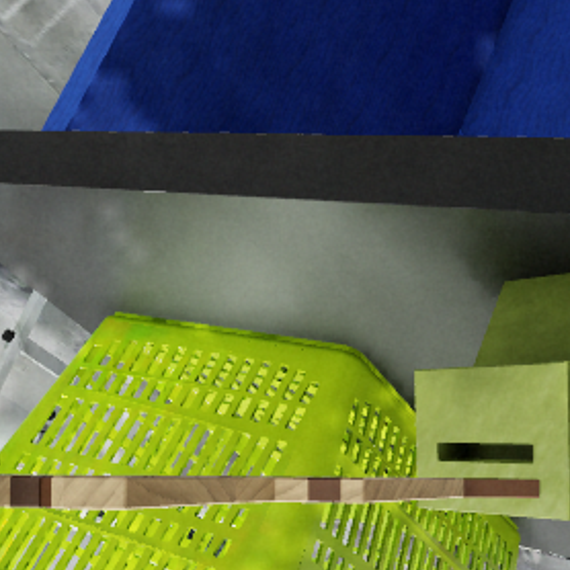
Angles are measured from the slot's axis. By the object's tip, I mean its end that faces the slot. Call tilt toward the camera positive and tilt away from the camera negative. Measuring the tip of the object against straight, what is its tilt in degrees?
-16°
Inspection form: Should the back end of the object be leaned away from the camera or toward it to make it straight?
The back end should be leaned 16° away from the camera.
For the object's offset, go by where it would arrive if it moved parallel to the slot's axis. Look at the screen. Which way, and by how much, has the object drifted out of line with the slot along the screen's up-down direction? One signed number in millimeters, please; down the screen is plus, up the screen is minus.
+9.0 mm
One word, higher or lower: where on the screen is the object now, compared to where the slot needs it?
lower
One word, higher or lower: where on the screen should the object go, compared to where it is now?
higher
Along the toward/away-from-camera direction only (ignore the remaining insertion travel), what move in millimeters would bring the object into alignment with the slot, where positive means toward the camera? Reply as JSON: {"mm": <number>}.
{"mm": 2.8}
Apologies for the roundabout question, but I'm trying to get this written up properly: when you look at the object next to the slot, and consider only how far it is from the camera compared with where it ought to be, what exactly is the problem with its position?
It's too far from the camera
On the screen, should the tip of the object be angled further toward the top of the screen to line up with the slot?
Yes
